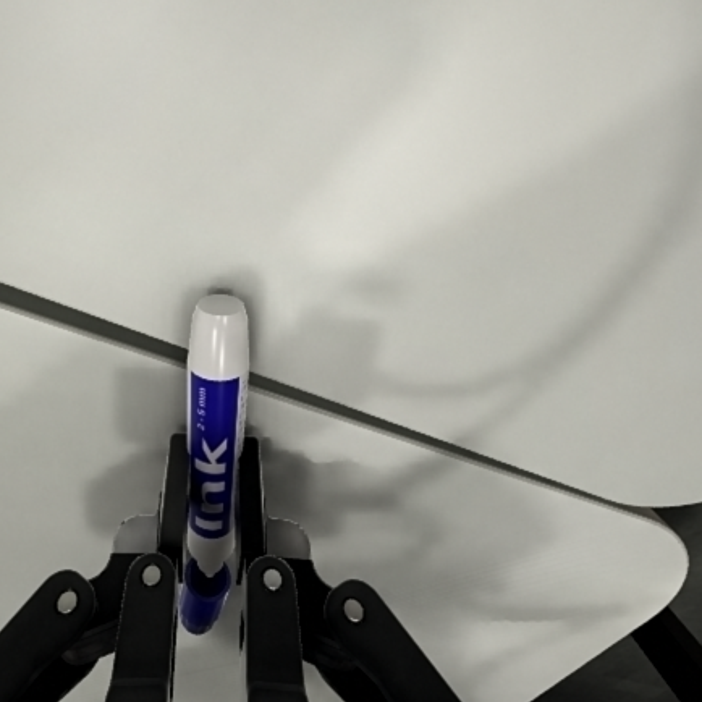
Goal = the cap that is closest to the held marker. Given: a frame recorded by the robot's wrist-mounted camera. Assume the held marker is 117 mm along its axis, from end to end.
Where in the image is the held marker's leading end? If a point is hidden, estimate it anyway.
[209, 571]
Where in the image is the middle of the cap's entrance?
[207, 576]
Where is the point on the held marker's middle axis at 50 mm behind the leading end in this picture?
[213, 480]
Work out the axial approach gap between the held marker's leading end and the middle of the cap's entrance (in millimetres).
2.9 mm
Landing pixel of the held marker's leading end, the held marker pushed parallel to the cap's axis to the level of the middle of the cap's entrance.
[208, 576]
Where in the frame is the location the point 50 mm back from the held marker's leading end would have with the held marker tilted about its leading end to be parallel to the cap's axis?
[235, 480]
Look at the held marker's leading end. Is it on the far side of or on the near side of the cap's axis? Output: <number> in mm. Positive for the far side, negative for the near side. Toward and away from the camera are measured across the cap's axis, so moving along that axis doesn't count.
0.0
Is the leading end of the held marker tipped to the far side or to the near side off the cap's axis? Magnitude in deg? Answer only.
Far side, 3°
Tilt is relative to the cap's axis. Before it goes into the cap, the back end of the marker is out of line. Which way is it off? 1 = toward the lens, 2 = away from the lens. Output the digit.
1
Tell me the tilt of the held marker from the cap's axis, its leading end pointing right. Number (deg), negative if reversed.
8
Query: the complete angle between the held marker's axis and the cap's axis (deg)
8°
